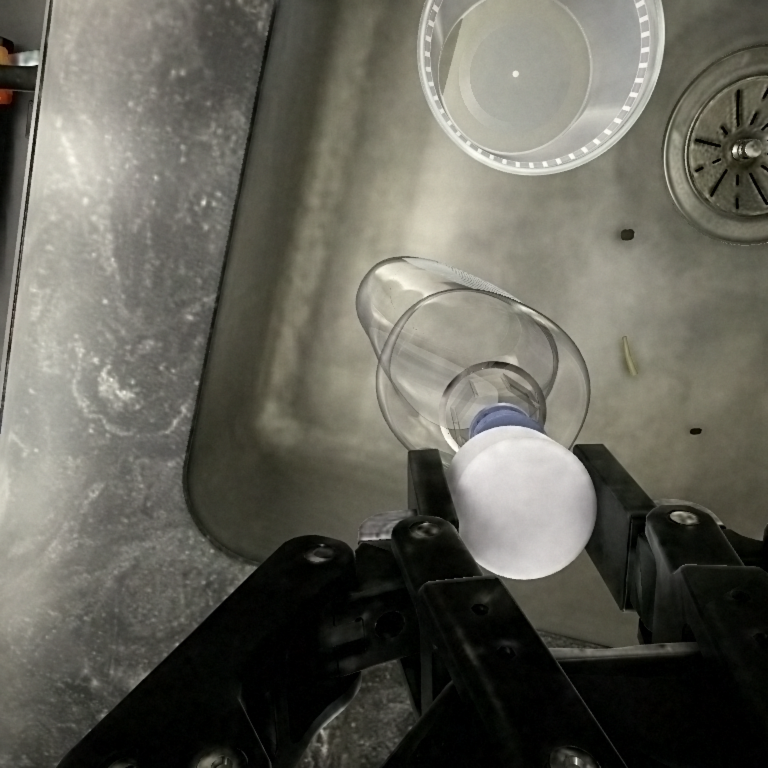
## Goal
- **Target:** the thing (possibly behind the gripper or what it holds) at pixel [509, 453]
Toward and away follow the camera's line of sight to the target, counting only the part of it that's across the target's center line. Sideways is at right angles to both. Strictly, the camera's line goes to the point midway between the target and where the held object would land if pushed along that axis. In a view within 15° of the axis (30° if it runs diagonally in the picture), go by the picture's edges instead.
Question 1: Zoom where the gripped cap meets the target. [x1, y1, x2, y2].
[420, 410, 640, 630]
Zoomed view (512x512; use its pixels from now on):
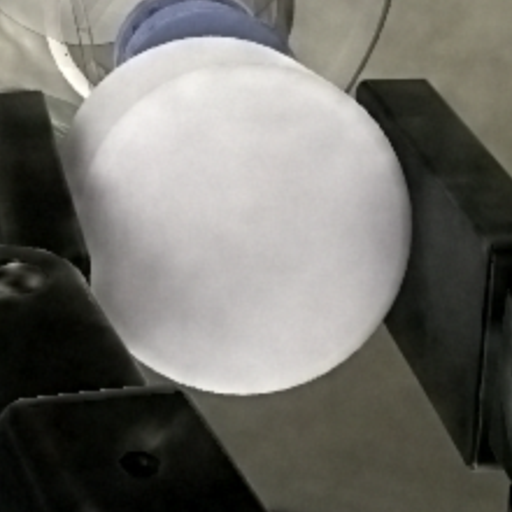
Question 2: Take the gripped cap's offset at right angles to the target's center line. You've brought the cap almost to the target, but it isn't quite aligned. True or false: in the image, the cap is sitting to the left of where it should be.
True
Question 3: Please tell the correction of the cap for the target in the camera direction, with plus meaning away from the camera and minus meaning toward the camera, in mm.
-4.9 mm
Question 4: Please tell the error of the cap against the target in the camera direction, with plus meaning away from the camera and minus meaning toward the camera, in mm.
+4.9 mm
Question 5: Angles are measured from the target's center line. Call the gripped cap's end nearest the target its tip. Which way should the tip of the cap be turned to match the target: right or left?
Right
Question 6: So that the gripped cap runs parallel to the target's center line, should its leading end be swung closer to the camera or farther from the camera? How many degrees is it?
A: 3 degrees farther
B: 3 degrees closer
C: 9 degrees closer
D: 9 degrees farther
C
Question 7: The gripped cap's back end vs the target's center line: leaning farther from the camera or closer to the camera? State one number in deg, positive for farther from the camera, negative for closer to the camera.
-9
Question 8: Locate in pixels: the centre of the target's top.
[208, 100]
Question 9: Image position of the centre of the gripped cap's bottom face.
[208, 190]
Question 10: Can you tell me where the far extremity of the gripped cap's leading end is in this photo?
[268, 329]
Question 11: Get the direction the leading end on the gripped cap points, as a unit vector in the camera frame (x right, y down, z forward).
[-0.03, -0.07, 1.00]
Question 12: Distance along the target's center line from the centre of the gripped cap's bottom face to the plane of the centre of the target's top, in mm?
10.4 mm
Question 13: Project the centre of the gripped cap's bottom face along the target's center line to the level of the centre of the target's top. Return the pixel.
[193, 151]
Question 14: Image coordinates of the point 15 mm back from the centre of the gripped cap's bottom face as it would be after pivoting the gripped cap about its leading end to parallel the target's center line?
[232, 254]
